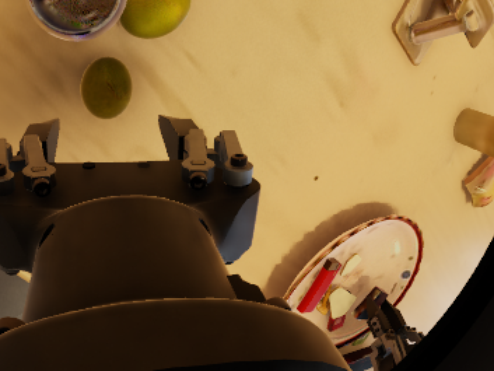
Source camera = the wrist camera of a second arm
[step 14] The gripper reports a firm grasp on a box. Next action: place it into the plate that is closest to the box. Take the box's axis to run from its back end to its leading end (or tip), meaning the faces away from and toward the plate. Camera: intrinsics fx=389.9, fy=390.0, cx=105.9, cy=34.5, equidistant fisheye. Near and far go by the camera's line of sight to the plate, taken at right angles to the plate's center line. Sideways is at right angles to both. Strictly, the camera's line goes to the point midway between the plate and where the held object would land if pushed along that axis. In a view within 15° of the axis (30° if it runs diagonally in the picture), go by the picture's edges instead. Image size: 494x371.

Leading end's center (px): (368, 301)
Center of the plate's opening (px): (355, 294)
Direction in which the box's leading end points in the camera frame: [-0.02, -0.09, 1.00]
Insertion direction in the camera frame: [-0.02, -0.08, 1.00]
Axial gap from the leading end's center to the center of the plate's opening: 4.9 mm
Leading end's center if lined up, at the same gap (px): (357, 296)
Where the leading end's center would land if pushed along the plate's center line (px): (366, 299)
